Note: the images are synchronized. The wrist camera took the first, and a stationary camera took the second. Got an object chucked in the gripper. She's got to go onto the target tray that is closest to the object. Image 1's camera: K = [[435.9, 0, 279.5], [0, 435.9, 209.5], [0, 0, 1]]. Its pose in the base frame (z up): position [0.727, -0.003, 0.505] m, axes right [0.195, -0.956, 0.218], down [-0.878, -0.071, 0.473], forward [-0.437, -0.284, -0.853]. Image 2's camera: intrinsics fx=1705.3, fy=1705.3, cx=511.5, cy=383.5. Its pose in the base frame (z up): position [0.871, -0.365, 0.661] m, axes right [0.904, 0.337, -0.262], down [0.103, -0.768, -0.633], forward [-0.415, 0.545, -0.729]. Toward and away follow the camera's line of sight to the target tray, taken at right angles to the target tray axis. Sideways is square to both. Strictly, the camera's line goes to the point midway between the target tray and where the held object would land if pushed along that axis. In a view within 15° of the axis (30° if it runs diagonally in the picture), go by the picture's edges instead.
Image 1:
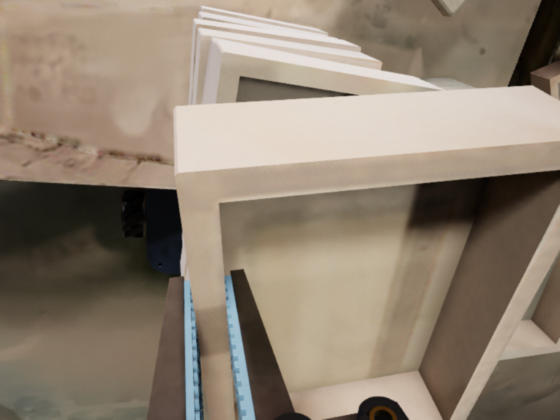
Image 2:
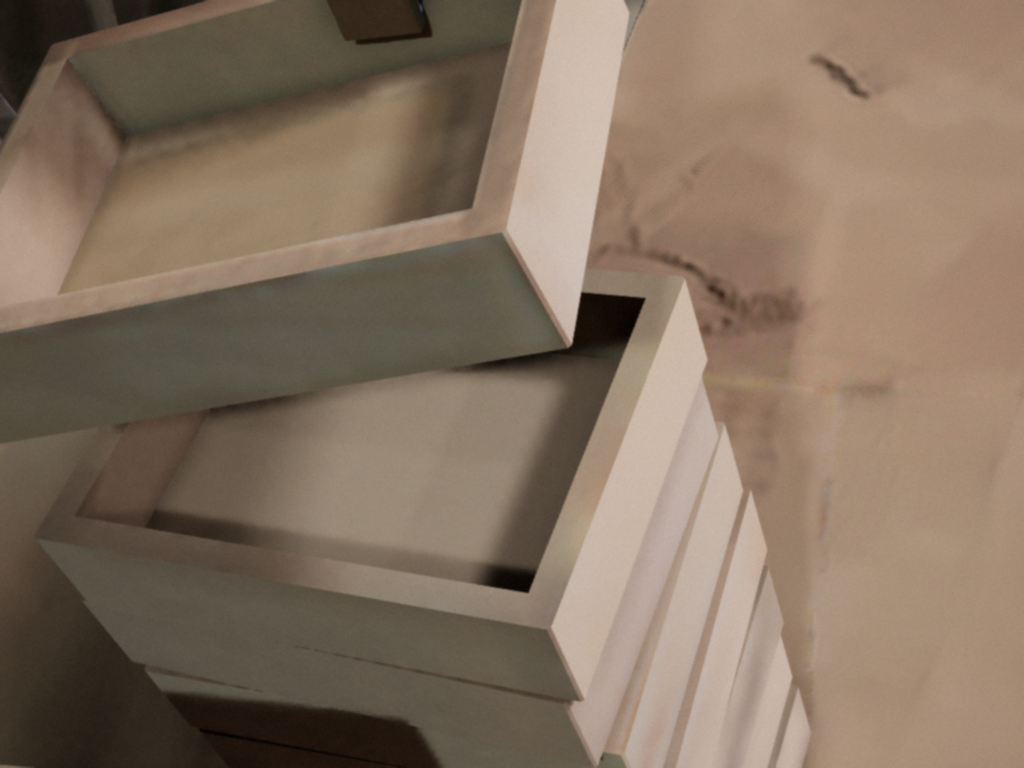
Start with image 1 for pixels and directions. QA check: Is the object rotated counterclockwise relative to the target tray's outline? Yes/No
Yes

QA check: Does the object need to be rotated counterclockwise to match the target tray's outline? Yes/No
No

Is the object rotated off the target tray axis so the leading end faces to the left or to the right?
right

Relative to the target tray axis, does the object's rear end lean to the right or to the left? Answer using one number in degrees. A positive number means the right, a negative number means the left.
-5

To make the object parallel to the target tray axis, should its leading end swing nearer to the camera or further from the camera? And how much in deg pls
further, 7°

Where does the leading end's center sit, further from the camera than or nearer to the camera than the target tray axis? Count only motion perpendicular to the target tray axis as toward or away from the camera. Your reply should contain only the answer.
nearer

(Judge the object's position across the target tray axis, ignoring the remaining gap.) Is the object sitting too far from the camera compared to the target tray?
No
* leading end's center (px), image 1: [339, 277]
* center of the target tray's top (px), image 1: [307, 218]
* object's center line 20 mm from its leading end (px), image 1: [353, 311]
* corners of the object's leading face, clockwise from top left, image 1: [173, 105], [533, 84], [424, 366], [212, 404]
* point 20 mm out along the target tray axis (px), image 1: [316, 235]
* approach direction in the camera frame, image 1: [-0.22, -0.47, 0.85]
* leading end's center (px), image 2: [312, 227]
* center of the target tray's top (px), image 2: [358, 407]
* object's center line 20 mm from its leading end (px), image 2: [277, 177]
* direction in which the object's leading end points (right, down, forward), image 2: [0.39, 0.63, 0.67]
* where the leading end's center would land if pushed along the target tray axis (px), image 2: [393, 391]
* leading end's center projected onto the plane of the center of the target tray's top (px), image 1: [298, 204]
